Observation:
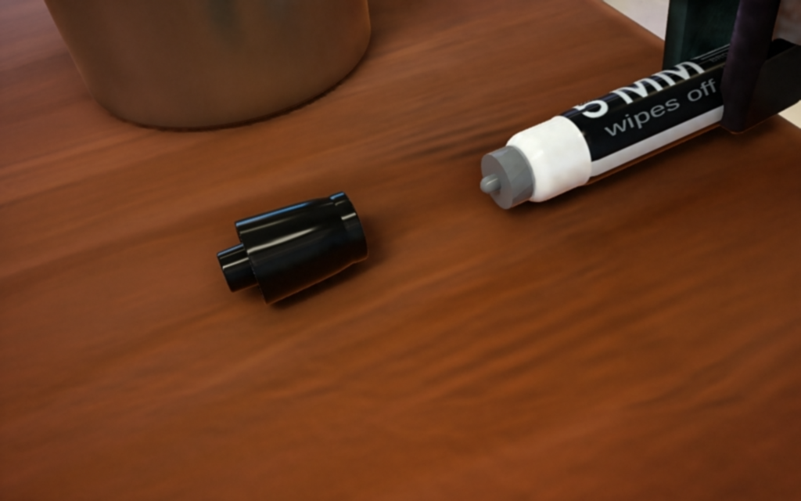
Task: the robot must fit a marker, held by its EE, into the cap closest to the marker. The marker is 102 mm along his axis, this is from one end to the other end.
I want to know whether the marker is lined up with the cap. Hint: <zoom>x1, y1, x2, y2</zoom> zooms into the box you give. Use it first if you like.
<zoom>260, 0, 690, 430</zoom>
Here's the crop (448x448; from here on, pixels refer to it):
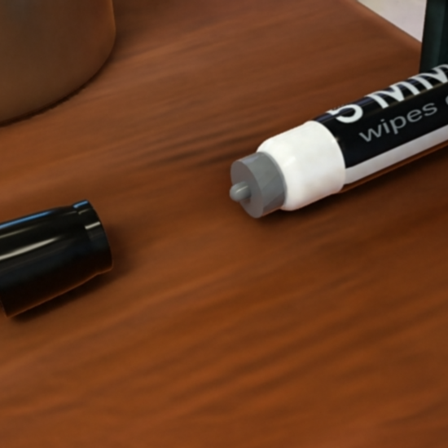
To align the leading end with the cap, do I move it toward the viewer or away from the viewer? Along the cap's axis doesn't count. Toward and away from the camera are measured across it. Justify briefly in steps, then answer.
Leading end at (230, 196), cap at (98, 234)
Gap along the axis ≈ 29.1 mm
Pushed straight in, it lands at (104, 244)
Its miss has a component of 2.2 px toward the viewer
Scale that way ≈ 0.95 px/mm
Offset = 2.2 / 0.95 = 2.3 mm
Answer: away
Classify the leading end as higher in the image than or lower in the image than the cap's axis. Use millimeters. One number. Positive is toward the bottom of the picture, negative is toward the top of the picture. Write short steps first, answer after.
Leading end at (230, 196), cap at (98, 234)
Gap along the axis ≈ 29.1 mm
Pushed straight in, it lands at (104, 244)
Its miss has a component of 11.4 px toward the bottom of the picture
Scale that way ≈ 4.96 px/mm
Offset = 11.4 / 4.96 = 2.3 mm
Answer: 2.3
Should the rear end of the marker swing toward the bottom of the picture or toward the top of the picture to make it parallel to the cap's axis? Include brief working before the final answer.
Leading end at (230, 196)
50 mm back along its center line: (419, 115)
If it were straight, that would be at (420, 124)
The difference has a component of 8.7 px toward the top of the picture
At about 4.38 px/mm, that's 8.7 / 4.38 = 2.0 mm
Its rear end leans asin(2.0 / 50) = 2° that way, so its leading end points toward the bottom of the picture
Answer: down
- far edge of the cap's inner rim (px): (92, 236)
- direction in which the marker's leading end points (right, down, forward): [-0.89, 0.39, -0.23]
